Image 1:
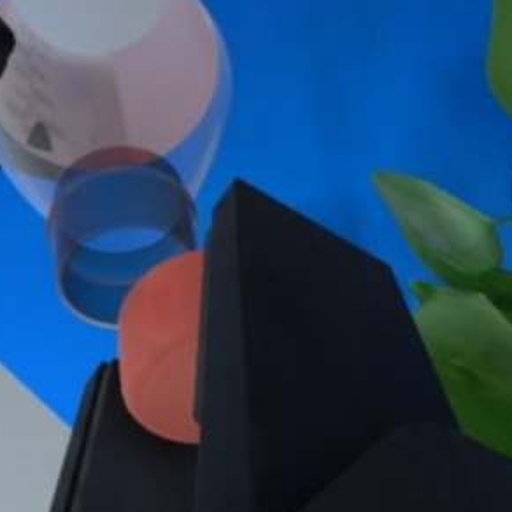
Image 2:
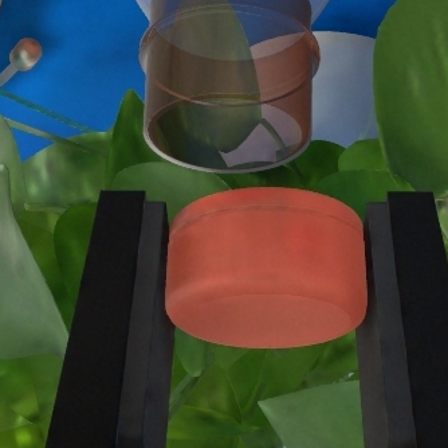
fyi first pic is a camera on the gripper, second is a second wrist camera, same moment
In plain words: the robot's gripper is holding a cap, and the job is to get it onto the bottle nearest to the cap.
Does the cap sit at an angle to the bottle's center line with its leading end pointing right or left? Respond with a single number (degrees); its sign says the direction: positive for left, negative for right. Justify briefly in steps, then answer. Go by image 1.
Leading end at [207, 315]
10 mm back along its center line: [219, 363]
If it were straight, that would be at [219, 363]
The difference has a component of 0.2 px left
At about 6.58 px/mm, that's 0.2 / 6.58 = 0.0 mm
Its back end leans asin(0.0 / 10) = 0° that way
=> 0
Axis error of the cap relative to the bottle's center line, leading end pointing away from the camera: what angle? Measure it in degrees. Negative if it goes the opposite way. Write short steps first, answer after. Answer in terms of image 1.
If it were straight, the cap would be seen about 48° from end-on
It's seen about 47° from end-on
Its back end leans 48 - 47 = 1° towards the camera, so its leading end points away from the camera
=> 1
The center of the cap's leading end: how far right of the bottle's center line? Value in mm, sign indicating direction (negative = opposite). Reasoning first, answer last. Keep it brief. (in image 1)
Leading end at [207, 315], bottle at [130, 278]
Gap along the axis ≈ 10.4 mm
Pushed straight on, it lands at [197, 272]
Its miss has a component of 67.2 px right
Scale that way ≈ 5.73 px/mm
Offset = 67.2 / 5.73 = 11.7 mm
=> 11.7
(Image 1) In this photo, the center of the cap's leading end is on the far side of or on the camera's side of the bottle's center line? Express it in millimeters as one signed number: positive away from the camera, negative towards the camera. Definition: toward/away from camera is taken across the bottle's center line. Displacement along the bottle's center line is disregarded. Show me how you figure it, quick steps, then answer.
Image 1: leading end at [207, 315], bottle at [130, 278]
Image 2: leading end at [266, 228], bottle at [227, 136]
Let g be the gap along the axis, d the offset away from image 1's camera, and s the offset to the right in image 1
s ≈ 11.7 mm
In image 1 it looks 7.6 mm out along the axis: 0.69 g + 0.72 d - 0.05 s = 7.6
In image 2 it looks 6.4 mm across the axis (right is positive): -0.76 d + 0.65 s = 6.4
Solving: g = 10.2 mm, d = 1.6 mm
=> 1.6
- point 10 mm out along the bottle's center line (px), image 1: [135, 321]
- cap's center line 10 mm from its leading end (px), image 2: [266, 290]
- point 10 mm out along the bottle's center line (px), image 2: [225, 197]
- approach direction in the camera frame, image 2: [0.02, -0.87, 0.50]
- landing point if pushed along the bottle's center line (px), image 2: [266, 167]
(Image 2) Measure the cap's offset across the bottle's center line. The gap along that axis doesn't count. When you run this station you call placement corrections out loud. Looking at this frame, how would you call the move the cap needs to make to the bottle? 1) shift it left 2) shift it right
1
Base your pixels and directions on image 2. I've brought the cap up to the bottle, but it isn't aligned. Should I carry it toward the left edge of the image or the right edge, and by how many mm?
The left edge, 6.2 mm
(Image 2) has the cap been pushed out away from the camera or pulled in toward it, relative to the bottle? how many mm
pushed out away from the camera, 10.1 mm
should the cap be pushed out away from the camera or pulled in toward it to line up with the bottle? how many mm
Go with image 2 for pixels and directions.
pulled in toward the camera, 10.1 mm
